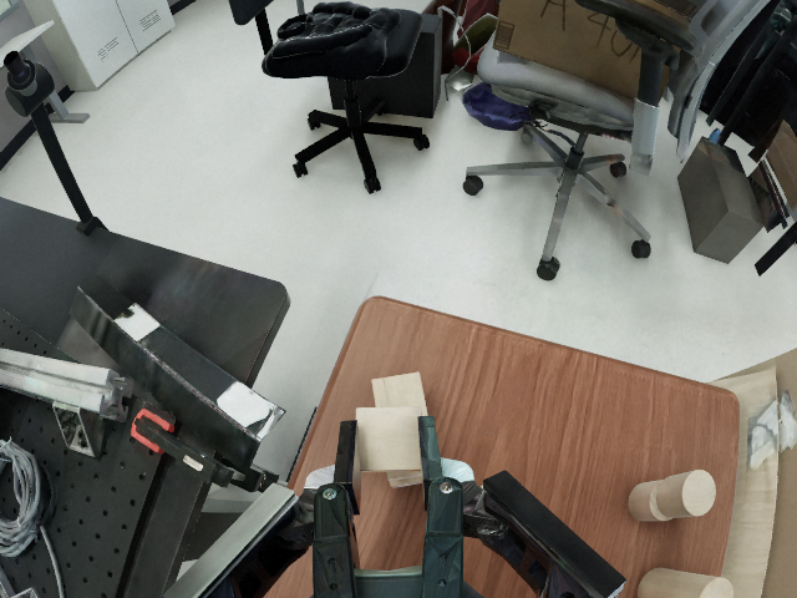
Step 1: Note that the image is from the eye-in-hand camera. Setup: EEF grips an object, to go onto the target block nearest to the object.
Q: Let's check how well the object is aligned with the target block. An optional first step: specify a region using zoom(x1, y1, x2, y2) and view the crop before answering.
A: zoom(330, 390, 460, 520)
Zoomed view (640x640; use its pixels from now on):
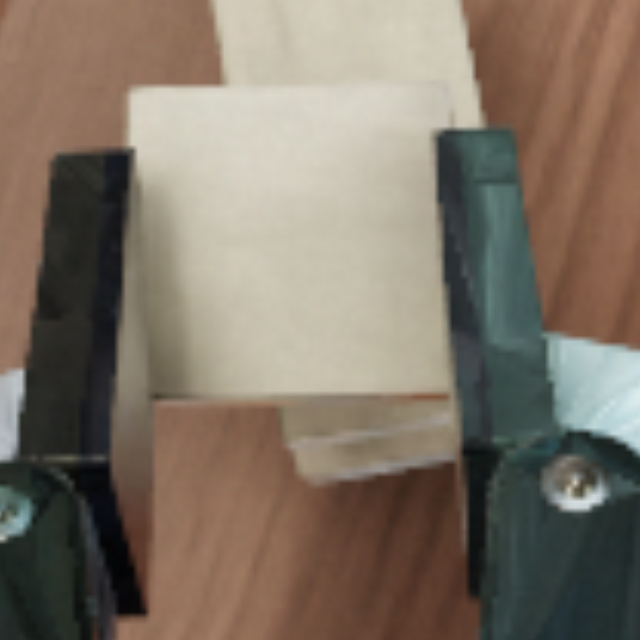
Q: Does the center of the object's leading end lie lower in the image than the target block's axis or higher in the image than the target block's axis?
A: lower
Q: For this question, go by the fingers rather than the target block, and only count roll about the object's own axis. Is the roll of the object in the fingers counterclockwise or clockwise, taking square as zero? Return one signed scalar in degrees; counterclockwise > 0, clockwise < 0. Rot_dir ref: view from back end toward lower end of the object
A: -2
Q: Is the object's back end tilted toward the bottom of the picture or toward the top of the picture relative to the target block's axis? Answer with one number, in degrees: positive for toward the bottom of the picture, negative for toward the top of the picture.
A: 1
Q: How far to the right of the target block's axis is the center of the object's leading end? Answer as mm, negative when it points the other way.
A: 0.9
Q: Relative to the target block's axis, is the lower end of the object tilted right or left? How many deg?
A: 0°
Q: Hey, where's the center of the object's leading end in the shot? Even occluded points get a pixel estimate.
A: [299, 258]
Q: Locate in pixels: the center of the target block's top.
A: [294, 230]
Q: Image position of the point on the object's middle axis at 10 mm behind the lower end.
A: [294, 244]
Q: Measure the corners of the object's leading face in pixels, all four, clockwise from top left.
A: [145, 116], [447, 106], [461, 400], [147, 409]
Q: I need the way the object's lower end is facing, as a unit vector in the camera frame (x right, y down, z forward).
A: [0.03, 0.47, 0.88]
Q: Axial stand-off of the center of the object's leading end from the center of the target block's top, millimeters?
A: Can't tell exactly when looking along the axis: about 0 to 9 mm. A side view would settle it.
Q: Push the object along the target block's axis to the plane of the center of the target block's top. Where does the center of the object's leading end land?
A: [302, 266]
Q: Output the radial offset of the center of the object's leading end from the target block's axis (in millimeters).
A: 3.9 mm
